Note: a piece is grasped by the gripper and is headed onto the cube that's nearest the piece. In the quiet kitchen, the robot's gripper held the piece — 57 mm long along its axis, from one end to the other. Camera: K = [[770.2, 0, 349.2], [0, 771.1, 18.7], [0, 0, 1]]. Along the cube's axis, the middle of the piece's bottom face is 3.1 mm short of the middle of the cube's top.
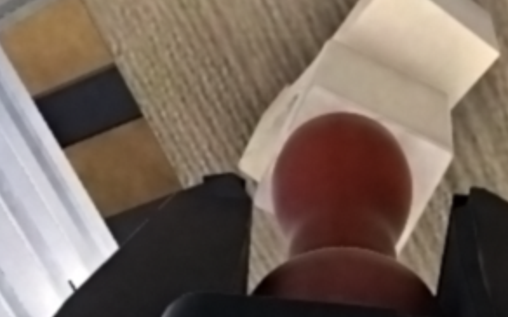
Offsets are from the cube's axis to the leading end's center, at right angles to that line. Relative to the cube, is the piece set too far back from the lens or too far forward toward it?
Too far forward toward the lens, 4.0 mm.
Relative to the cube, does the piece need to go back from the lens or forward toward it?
Back from the lens, 4.0 mm.
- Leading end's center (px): [341, 169]
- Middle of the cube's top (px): [351, 182]
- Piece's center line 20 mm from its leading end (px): [341, 231]
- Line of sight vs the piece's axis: 29 degrees
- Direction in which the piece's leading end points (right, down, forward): [-0.01, -0.31, 0.95]
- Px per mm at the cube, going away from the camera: 4.7
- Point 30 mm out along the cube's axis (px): [332, 280]
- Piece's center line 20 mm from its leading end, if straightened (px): [328, 229]
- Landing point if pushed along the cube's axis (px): [343, 161]
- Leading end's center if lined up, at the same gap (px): [349, 190]
